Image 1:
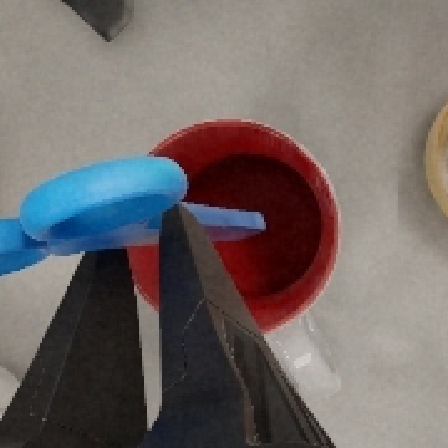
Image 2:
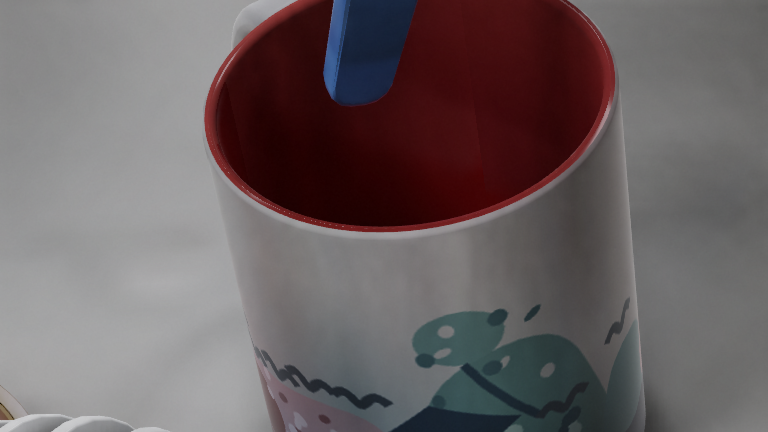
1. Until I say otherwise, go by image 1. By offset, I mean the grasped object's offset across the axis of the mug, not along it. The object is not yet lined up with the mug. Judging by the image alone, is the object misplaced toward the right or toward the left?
Toward the right
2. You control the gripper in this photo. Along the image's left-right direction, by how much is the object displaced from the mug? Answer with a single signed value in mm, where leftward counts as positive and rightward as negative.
-10.8 mm
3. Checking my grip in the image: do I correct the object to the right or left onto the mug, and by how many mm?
Left, 10.8 mm
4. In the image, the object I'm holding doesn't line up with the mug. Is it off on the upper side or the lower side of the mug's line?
upper
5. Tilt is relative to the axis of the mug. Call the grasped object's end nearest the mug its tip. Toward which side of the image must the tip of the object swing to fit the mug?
Left
